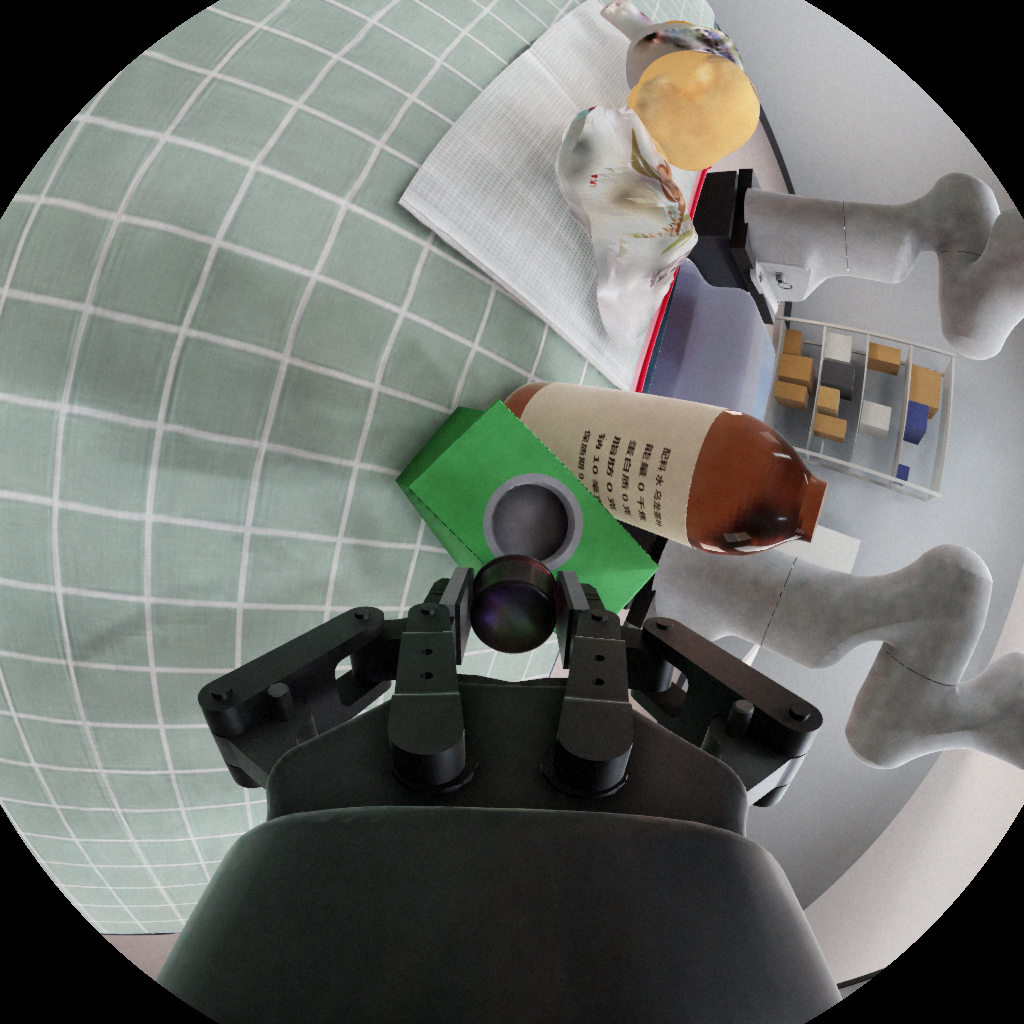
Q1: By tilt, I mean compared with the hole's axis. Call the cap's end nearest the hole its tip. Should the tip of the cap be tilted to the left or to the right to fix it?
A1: The tip should be tilted to the left.
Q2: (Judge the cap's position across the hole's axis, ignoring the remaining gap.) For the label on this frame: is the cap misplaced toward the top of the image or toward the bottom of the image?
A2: Bottom
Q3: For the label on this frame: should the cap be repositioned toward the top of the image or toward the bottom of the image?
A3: Top
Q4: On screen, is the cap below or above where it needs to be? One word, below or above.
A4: below
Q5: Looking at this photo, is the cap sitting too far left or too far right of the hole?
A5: It's sitting too far left.
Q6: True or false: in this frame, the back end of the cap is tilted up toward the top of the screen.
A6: False
